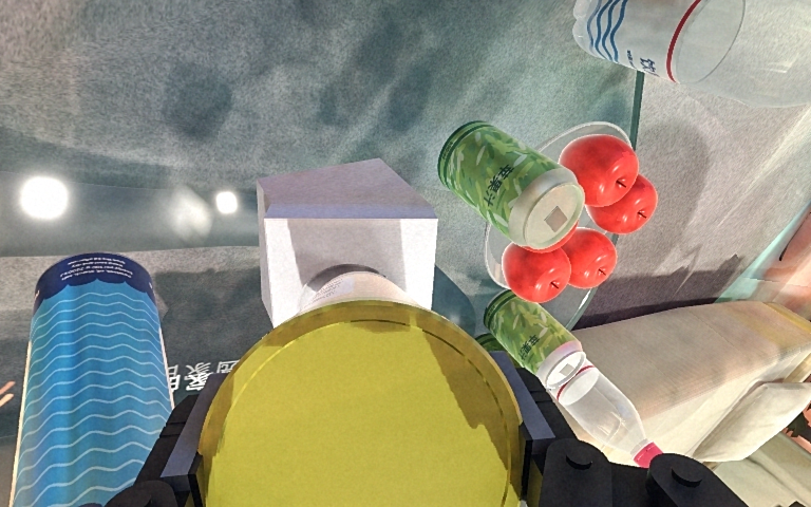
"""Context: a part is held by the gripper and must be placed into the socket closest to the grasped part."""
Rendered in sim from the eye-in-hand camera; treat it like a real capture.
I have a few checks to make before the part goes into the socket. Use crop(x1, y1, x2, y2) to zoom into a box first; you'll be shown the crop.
crop(180, 87, 600, 507)
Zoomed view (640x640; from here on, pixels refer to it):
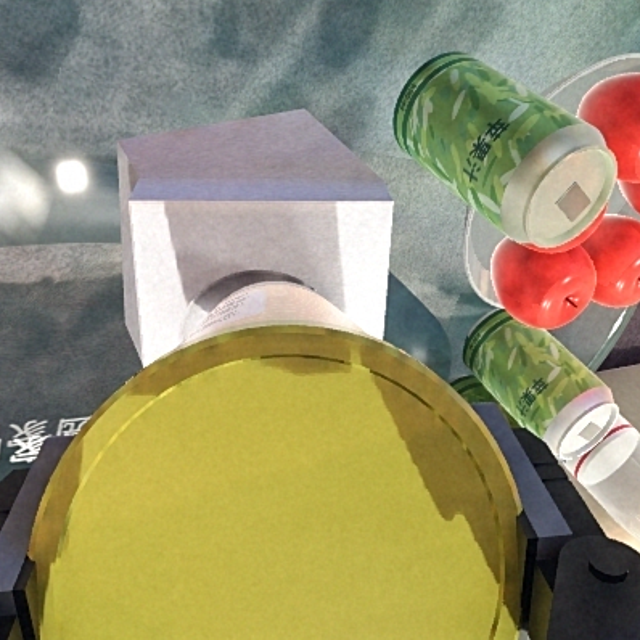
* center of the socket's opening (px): (258, 341)
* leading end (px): (275, 360)
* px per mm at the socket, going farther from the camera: 1.9
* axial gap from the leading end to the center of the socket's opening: 1.55 cm
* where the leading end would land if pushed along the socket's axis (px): (274, 341)
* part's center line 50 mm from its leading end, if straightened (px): (278, 437)

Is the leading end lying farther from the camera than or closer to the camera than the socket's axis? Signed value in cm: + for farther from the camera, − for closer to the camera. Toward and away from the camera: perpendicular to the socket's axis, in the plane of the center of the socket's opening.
0.01

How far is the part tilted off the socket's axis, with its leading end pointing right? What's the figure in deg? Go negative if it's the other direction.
0

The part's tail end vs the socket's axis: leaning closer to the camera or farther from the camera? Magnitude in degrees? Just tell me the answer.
closer, 24 degrees

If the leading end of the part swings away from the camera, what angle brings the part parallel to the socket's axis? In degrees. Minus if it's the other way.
-24
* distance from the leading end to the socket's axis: 0.68 cm
